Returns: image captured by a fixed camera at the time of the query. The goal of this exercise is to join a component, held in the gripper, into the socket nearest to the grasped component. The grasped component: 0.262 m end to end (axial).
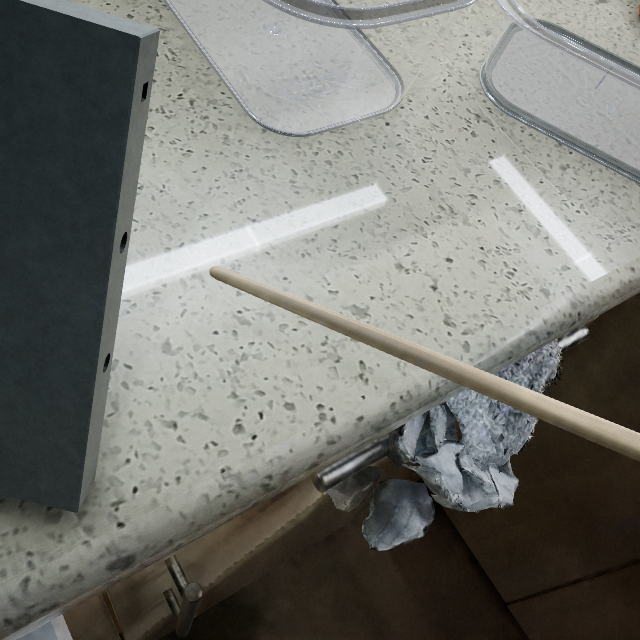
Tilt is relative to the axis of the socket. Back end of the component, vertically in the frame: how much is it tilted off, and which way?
7°, down
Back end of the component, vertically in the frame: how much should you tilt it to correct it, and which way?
7°, up
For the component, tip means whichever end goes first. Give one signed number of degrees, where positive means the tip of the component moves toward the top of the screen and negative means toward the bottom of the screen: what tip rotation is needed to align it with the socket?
-7
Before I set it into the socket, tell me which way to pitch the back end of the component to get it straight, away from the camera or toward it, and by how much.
Away from the camera by 5°
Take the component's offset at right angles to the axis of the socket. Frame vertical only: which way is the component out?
Toward the bottom
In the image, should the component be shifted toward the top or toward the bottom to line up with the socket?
Toward the top
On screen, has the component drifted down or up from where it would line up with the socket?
Down
